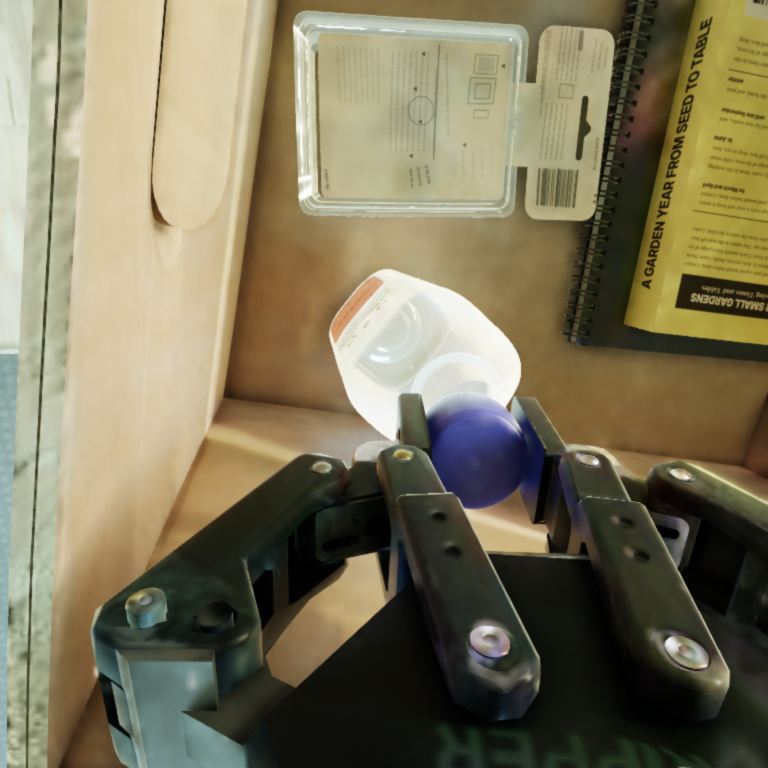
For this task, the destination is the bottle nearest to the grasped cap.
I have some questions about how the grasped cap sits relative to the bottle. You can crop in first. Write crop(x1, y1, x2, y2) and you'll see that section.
crop(380, 330, 540, 490)
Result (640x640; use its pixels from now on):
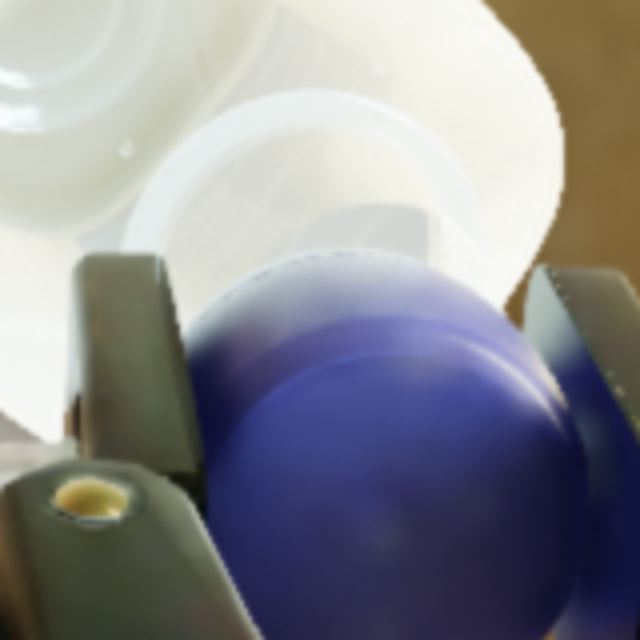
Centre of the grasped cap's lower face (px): (338, 428)
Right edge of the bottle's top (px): (507, 334)
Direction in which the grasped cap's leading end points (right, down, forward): [0.00, -0.22, 0.98]
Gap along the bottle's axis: 7.8 mm
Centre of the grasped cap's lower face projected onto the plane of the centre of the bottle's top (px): (310, 394)
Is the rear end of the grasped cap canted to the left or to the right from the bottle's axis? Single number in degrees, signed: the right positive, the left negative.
-9
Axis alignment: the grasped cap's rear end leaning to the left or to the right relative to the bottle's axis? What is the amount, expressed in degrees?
9 deg left
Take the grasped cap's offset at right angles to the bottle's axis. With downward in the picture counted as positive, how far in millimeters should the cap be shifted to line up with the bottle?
-4.2 mm
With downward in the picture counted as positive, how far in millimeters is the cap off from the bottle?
+4.2 mm
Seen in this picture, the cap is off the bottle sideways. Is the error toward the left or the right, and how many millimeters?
Toward the left, 4.7 mm
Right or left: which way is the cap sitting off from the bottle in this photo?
left
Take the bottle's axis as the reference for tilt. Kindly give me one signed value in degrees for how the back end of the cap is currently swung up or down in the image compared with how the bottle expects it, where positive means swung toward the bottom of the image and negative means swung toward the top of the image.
-3°
